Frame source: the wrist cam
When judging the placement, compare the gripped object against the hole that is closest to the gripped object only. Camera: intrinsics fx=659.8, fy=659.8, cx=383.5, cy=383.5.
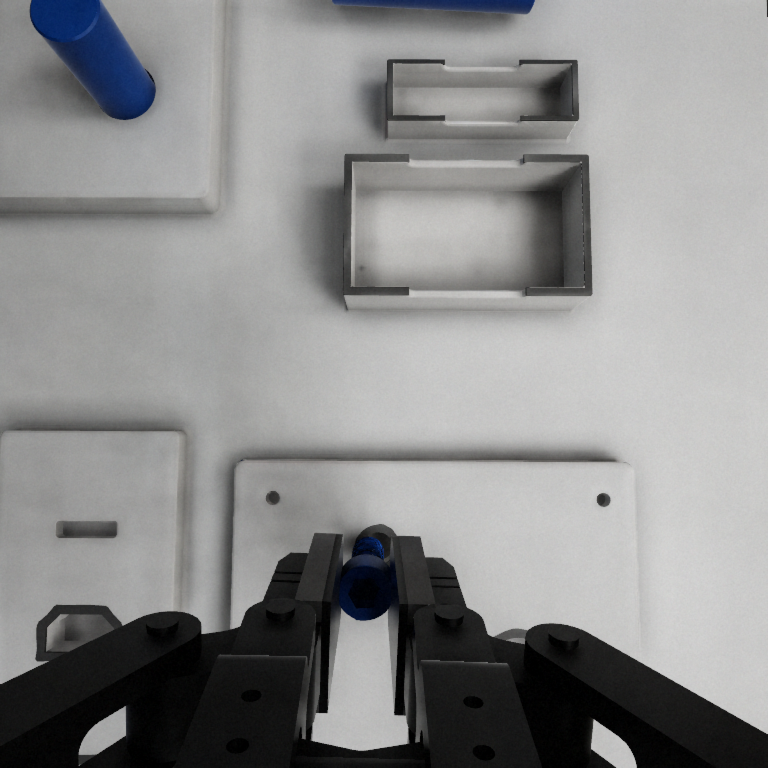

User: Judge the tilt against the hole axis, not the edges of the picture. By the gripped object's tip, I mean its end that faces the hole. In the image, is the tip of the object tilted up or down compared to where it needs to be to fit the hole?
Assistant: up

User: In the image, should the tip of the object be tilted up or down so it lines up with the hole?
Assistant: down

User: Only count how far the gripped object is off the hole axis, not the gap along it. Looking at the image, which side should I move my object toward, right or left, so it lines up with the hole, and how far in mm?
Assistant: Right, 2.5 mm

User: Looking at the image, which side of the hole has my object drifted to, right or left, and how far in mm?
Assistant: Left, 2.5 mm

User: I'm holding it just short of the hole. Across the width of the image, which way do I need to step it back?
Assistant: To the right.
